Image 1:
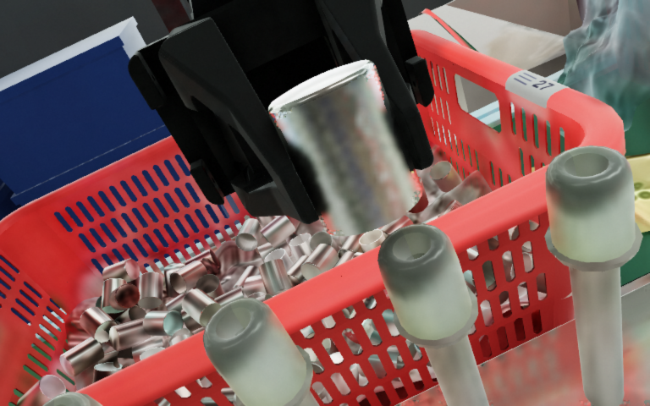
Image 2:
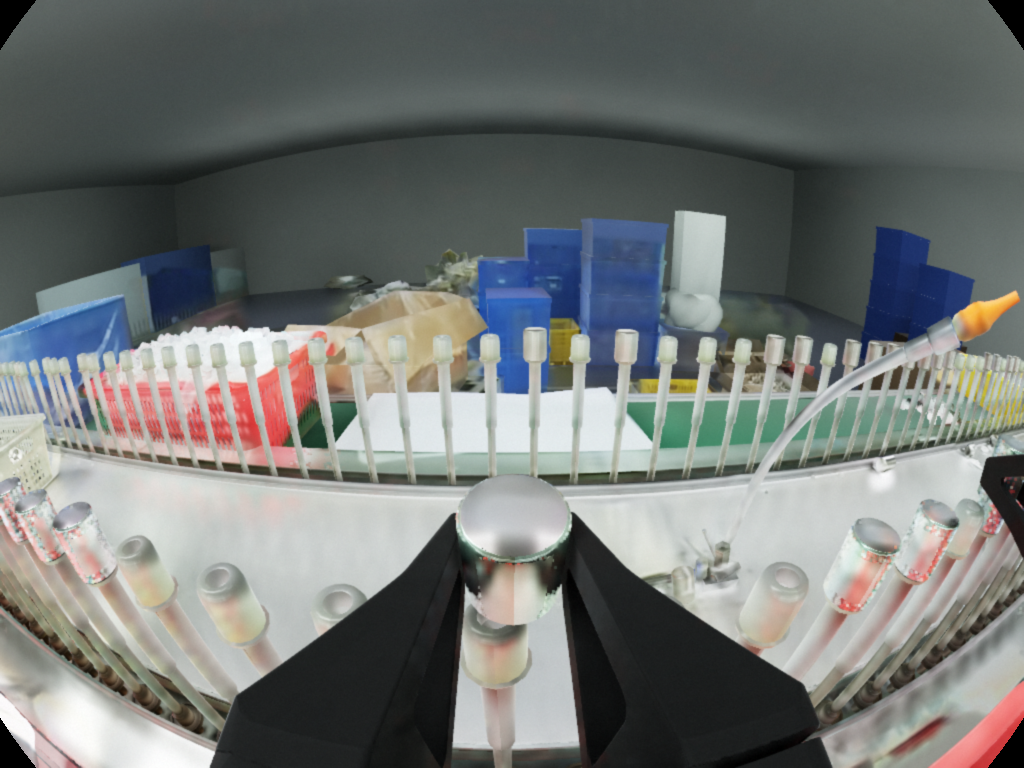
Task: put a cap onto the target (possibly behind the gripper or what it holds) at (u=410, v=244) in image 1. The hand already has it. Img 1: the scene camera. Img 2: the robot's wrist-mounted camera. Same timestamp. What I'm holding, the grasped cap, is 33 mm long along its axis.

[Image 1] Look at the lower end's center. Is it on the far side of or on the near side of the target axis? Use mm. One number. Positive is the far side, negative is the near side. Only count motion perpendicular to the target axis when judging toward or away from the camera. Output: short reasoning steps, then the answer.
Image 1: lower end at [371, 206], target at [410, 244]
Image 2: lower end at [513, 583], target at [493, 614]
Let g be the gap along the axis, d the offset away from image 1's camera, and s the offset to the right in image 1
s ≈ -5.7 mm
In image 1 it looks 11.6 mm out along the axis: 0.77 g + 0.64 d + 0.02 s = 11.6
In image 2 it looks 8.5 mm out along the axis: 0.6 g - 0.79 d + 0.16 s = 8.5
Solving: g = 15.4 mm, d = -0.2 mm
So: -0.2

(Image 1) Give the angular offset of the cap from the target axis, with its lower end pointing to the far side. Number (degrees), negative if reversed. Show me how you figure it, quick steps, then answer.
If it were straight, the cap would be seen about 56° from end-on
It's seen about 67° from end-on
Its tail end leans 67 - 56 = 11° to the far side, so its lower end points to the near side
So: -11

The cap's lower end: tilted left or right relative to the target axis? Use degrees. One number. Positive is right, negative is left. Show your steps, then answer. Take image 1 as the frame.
Lower end at [371, 206]
30 mm back along its center line: [322, 91]
If it were straight, that would be at [327, 96]
The difference has a component of 4.1 px left
At about 4.66 px/mm, that's 4.1 / 4.66 = 0.9 mm
Its tail end leans asin(0.9 / 30) = 2° that way, so its lower end points right
So: 2

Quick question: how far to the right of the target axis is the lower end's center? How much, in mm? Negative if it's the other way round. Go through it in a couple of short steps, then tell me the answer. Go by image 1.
Lower end at [371, 206], target at [410, 244]
Gap along the axis ≈ 15.5 mm
Pushed straight on, it lands at [390, 252]
Its miss has a component of 22.1 px left
Scale that way ≈ 3.89 px/mm
Offset = 22.1 / 3.89 = 5.7 mm
So: -5.7

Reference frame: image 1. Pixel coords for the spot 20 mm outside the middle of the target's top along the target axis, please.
[388, 182]

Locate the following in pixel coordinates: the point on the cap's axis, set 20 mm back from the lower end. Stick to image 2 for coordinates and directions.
[513, 543]

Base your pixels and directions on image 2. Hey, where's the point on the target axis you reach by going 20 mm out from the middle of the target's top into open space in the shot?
[491, 571]

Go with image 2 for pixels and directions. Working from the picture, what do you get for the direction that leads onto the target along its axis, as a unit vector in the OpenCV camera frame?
[0.00, 0.93, 0.37]

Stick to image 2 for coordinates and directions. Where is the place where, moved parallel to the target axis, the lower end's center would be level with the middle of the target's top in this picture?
[512, 616]
